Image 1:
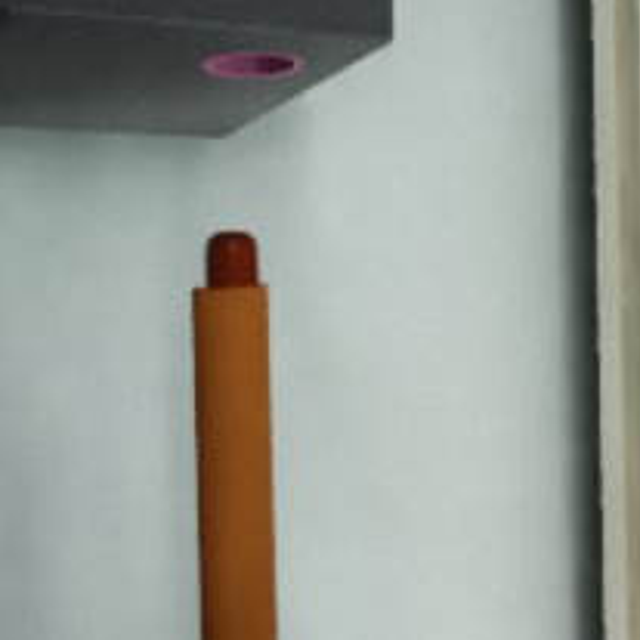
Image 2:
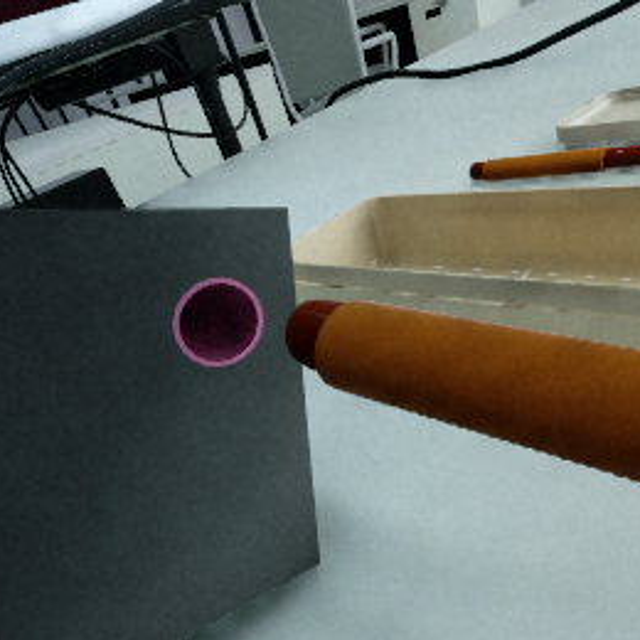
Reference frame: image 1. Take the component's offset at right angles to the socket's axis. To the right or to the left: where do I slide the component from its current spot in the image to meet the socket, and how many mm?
To the right, 3.2 mm
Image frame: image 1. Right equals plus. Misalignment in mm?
-3.2 mm
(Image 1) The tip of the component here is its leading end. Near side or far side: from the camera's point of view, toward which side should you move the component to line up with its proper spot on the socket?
Far side
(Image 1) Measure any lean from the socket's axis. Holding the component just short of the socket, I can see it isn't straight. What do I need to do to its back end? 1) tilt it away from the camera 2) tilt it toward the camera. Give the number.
2
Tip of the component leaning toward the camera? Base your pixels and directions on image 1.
Yes
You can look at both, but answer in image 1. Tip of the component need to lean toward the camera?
No
